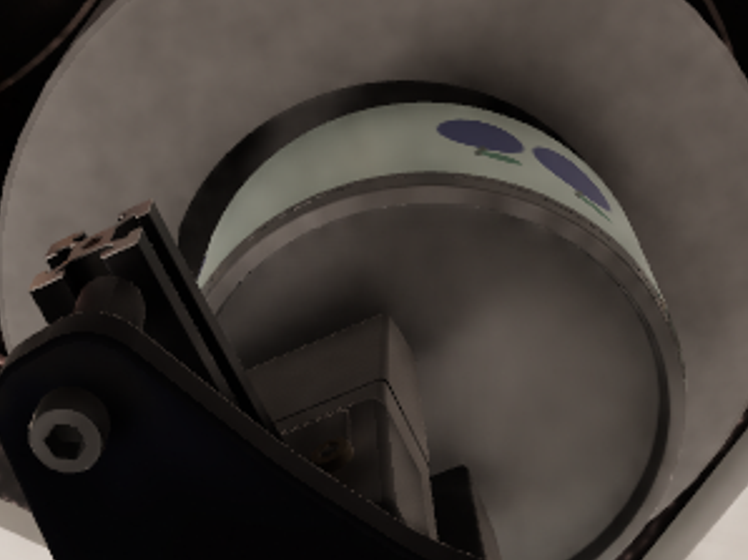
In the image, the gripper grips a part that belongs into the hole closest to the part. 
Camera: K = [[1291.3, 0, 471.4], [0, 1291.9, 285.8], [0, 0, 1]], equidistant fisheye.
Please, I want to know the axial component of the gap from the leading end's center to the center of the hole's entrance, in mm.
4.9
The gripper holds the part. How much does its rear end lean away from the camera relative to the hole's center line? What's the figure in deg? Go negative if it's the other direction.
-2
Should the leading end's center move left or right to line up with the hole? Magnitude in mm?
2.9 mm left
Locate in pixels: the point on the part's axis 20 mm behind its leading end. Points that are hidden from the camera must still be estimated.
(426, 390)
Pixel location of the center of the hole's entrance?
(400, 303)
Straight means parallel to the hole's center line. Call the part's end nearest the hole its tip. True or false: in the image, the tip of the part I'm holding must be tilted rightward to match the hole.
False
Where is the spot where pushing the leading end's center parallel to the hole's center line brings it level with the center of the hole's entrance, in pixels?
(421, 304)
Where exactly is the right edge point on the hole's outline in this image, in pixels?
(627, 267)
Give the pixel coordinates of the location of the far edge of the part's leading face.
(452, 506)
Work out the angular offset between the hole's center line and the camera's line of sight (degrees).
28
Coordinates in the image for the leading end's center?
(423, 320)
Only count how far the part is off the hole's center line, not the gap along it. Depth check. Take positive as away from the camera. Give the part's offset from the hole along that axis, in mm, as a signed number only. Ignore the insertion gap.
+0.7
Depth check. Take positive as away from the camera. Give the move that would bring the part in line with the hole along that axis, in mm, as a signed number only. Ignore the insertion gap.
-0.7
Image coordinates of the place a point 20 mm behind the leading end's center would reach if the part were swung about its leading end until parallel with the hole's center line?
(436, 394)
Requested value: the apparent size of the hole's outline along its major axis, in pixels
461
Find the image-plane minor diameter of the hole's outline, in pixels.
409
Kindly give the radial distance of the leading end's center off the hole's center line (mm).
3.0
